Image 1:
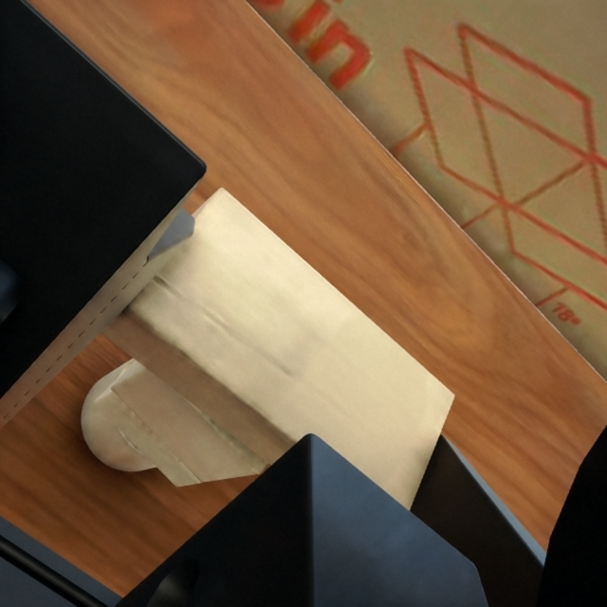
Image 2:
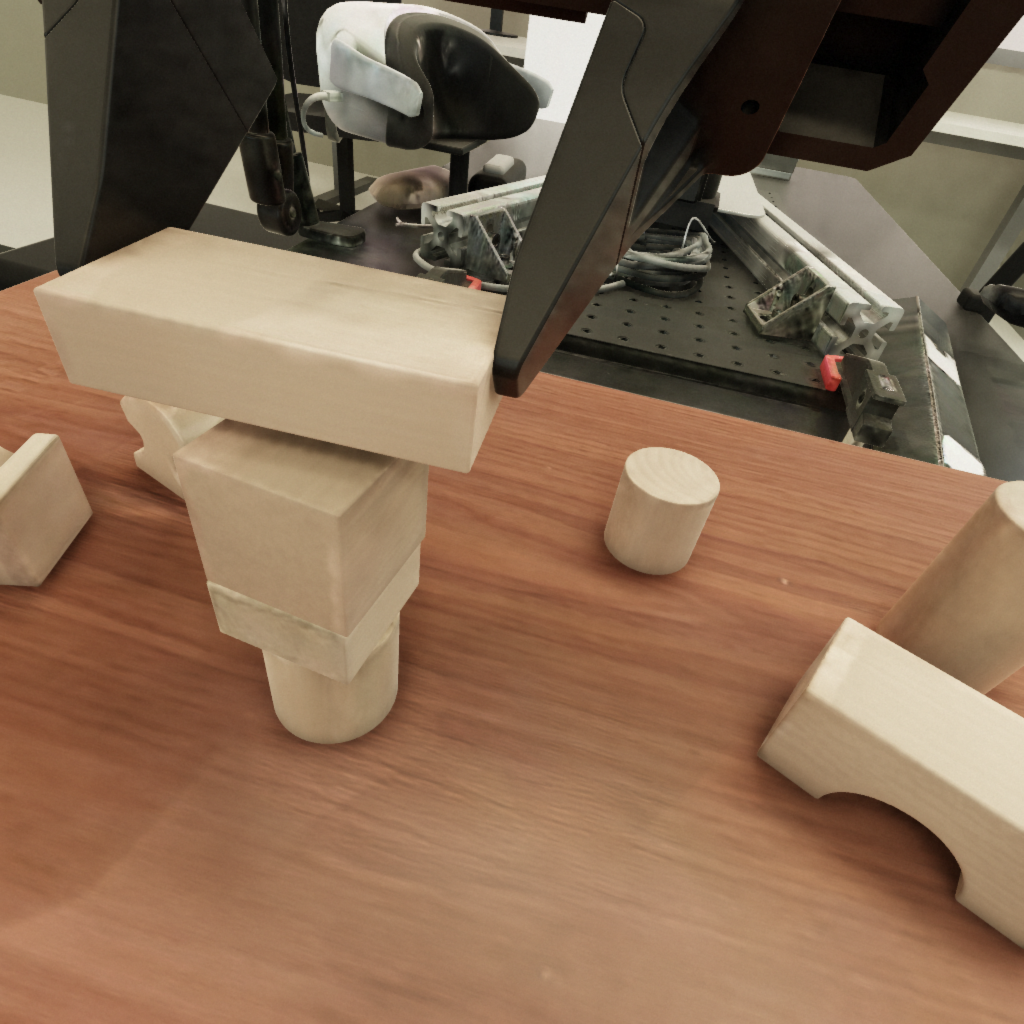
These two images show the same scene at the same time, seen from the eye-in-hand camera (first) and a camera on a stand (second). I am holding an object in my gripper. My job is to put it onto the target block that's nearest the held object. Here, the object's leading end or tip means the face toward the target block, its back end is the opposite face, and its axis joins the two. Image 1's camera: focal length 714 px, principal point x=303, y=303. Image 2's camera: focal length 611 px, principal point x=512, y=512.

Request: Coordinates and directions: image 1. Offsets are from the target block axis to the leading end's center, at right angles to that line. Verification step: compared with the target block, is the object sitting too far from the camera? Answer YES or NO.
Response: NO
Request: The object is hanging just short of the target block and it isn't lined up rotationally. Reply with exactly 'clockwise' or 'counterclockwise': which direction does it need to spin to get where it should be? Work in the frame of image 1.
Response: clockwise
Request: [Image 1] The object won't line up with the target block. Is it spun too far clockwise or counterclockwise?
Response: It's spun 8° too far counterclockwise.
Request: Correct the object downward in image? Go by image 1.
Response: No
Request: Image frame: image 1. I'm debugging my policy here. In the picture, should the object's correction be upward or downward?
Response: Upward
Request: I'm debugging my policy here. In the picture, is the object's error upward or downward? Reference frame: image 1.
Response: Downward
